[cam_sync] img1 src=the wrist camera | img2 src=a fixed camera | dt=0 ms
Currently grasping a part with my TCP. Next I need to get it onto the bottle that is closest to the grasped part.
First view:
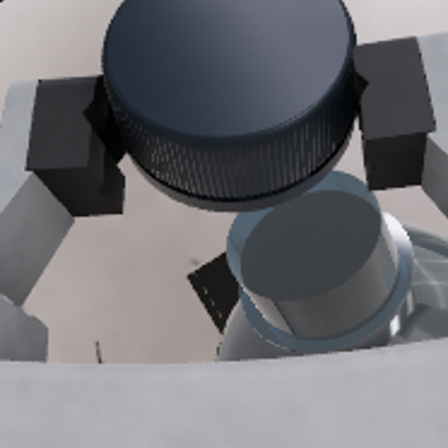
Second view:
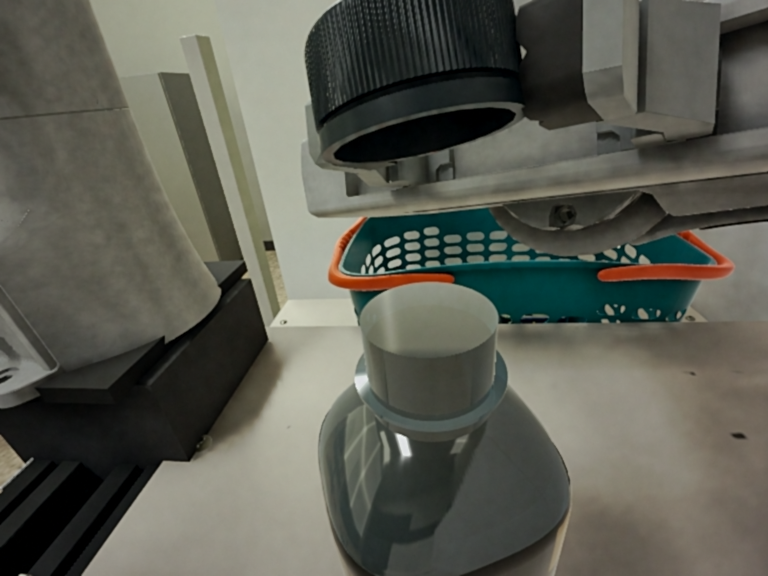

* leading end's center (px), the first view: (237, 109)
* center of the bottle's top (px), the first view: (302, 231)
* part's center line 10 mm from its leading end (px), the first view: (231, 72)
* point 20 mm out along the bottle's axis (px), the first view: (270, 171)
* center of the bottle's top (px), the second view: (427, 313)
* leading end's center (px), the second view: (421, 140)
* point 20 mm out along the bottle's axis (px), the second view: (423, 234)
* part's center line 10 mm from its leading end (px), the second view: (412, 86)
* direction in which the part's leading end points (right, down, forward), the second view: [0.19, 0.97, 0.17]
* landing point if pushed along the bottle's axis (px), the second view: (428, 309)
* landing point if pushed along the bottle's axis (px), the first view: (305, 237)

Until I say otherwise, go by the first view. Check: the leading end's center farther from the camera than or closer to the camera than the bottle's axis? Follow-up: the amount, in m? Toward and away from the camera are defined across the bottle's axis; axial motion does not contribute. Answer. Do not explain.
0.0018 m closer

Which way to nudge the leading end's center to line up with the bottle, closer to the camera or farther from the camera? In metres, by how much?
0.0018 m farther

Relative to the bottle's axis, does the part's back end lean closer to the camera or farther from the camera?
closer

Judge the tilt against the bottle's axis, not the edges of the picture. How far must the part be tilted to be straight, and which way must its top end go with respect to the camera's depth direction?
15.4 degrees, top end away from the camera

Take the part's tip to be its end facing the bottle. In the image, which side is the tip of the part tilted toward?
Left

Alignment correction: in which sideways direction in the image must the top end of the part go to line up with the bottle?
Left
